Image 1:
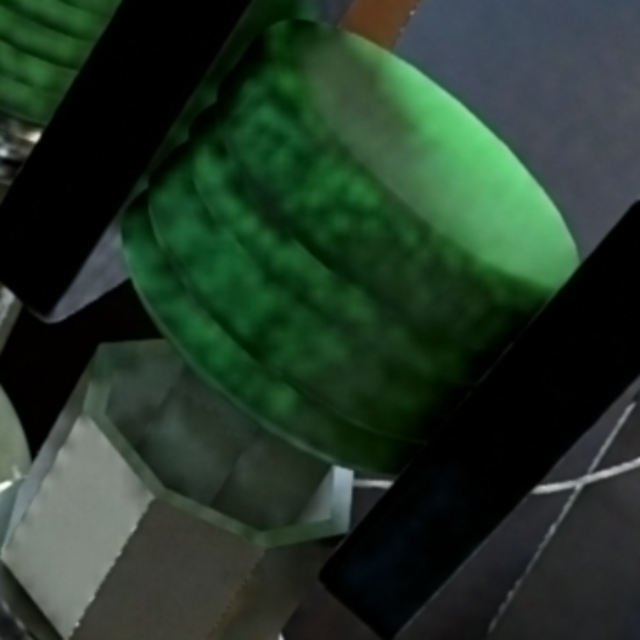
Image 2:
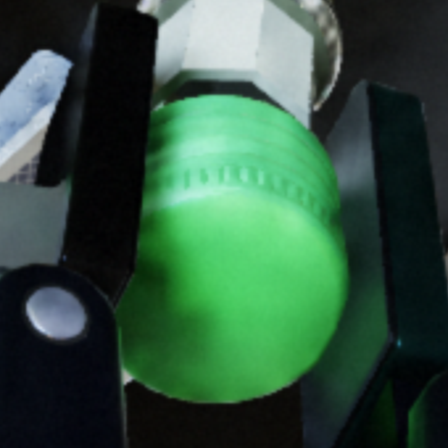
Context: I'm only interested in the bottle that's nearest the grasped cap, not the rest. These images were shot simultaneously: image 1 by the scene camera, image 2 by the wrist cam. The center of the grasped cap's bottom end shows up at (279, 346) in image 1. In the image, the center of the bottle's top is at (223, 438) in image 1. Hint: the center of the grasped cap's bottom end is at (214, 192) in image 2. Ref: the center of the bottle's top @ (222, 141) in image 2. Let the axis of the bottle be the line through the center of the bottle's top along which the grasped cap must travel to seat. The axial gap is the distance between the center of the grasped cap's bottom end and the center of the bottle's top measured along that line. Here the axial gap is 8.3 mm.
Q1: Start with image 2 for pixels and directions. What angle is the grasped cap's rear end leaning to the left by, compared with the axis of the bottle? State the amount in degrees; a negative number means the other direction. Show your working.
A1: Leading end at (214, 192)
10 mm back along its center line: (218, 255)
If it were straight, that would be at (205, 261)
The difference has a component of 12.0 px to the right
At about 10.03 px/mm, that's 12.0 / 10.03 = 1.2 mm
Its rear end leans asin(1.2 / 10) = 7° that way, so its leading end points to the left
=> -7
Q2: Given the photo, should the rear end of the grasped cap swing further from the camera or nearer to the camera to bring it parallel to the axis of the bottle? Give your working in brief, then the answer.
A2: If it were straight, the grasped cap would be seen about 41° from end-on
It's seen about 36° from end-on
Its rear end leans 41 - 36 = 5° nearer to the camera, so its leading end points further from the camera
=> further
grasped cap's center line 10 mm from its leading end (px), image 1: (369, 235)
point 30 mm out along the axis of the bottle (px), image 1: (443, 82)
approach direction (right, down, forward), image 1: [-0.56, 0.64, 0.53]
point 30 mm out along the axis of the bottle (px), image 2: (193, 353)
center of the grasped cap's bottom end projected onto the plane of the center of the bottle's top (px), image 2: (221, 140)
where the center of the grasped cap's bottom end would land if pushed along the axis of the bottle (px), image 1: (223, 437)
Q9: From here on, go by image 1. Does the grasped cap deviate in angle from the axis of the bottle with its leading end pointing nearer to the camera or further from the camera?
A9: nearer
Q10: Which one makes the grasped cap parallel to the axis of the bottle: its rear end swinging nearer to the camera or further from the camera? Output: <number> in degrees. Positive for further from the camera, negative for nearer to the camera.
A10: -6
